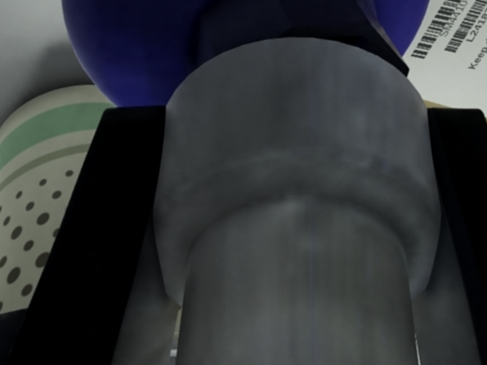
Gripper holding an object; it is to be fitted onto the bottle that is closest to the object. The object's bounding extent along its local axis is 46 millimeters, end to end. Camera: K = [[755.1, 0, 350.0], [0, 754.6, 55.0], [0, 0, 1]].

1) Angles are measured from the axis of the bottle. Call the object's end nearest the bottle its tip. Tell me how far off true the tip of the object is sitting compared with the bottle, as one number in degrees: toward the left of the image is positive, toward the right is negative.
-16°
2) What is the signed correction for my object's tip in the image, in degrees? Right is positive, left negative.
-16°
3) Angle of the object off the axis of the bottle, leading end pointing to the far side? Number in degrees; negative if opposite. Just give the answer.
5
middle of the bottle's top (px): [314, 105]
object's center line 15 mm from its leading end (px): [297, 257]
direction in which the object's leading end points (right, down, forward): [-0.06, -0.62, 0.78]
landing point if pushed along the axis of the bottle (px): [285, 114]
